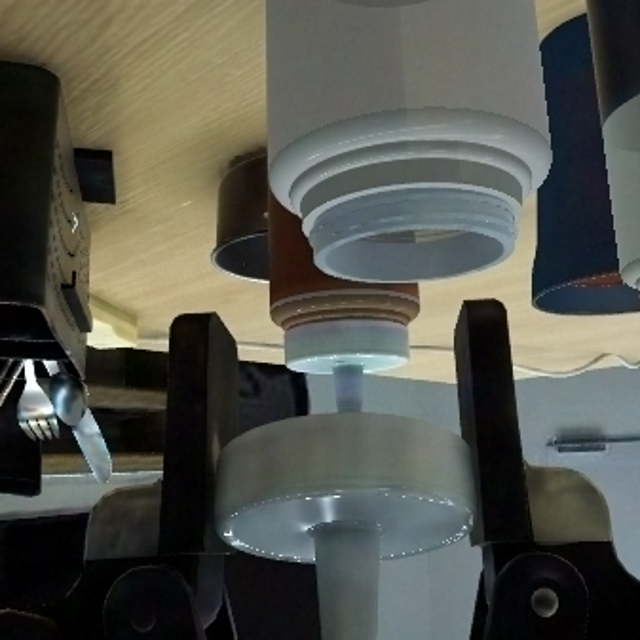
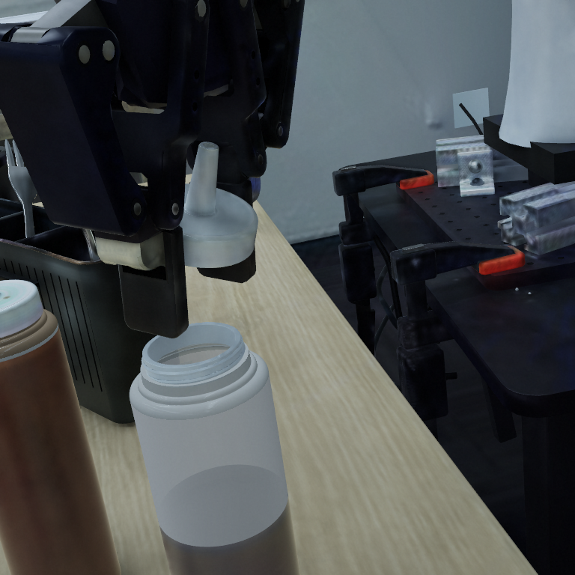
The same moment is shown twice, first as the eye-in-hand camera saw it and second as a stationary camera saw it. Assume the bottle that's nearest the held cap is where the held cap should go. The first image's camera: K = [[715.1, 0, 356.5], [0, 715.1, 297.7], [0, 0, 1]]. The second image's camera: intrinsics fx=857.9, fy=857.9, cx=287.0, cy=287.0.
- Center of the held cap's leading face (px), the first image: (345, 464)
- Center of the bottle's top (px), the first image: (413, 258)
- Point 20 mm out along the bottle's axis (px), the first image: (421, 375)
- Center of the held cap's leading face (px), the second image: (195, 237)
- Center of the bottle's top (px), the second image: (191, 343)
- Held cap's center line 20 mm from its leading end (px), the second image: (203, 183)
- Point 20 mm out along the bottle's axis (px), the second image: (180, 289)
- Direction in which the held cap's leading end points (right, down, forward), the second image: [-0.19, 0.84, 0.51]
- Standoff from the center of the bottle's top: 33 mm
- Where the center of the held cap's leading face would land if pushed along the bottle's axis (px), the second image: (212, 326)
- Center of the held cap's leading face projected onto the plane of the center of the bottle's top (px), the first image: (337, 261)
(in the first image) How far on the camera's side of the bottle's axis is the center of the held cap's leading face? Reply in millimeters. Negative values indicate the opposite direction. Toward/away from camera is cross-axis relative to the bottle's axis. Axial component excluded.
1
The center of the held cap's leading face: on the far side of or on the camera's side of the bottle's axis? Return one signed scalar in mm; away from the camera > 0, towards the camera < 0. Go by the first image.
-1
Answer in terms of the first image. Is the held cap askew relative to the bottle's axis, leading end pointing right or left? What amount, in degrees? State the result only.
0°
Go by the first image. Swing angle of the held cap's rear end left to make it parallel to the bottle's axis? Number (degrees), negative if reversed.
0
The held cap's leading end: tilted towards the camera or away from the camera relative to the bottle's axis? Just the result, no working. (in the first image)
Away
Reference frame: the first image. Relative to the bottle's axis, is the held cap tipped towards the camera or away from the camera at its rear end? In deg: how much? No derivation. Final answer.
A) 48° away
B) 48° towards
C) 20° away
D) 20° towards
D
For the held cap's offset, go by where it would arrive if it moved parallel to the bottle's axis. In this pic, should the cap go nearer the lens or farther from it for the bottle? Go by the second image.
Nearer
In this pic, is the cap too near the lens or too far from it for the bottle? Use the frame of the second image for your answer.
Too far
